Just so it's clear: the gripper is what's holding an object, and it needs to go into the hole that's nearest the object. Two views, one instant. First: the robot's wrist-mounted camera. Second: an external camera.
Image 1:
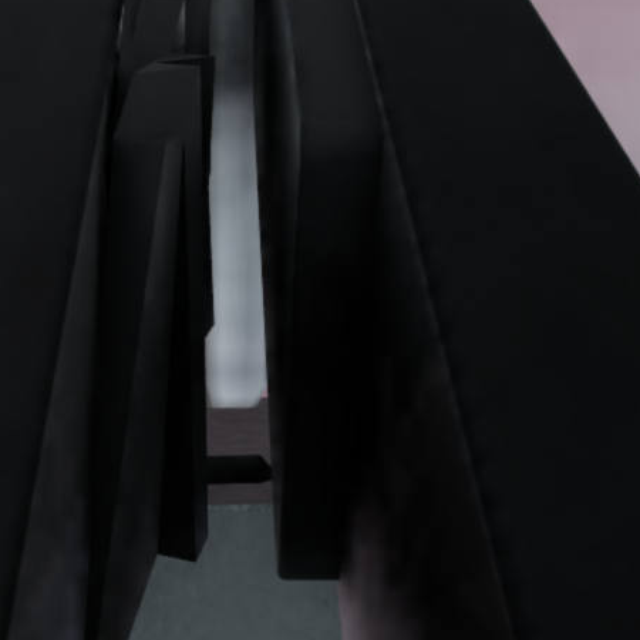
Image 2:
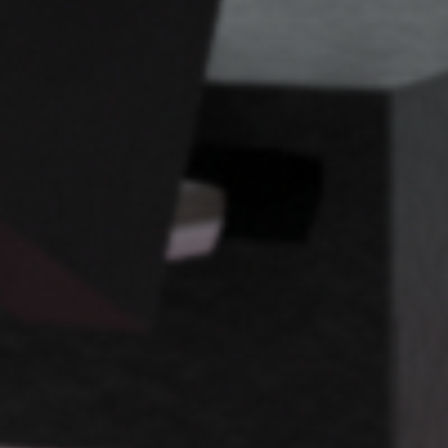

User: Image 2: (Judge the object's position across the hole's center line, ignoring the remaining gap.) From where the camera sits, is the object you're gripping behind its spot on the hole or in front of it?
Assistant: Behind
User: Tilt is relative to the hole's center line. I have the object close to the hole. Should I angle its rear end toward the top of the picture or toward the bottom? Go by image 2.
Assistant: Bottom
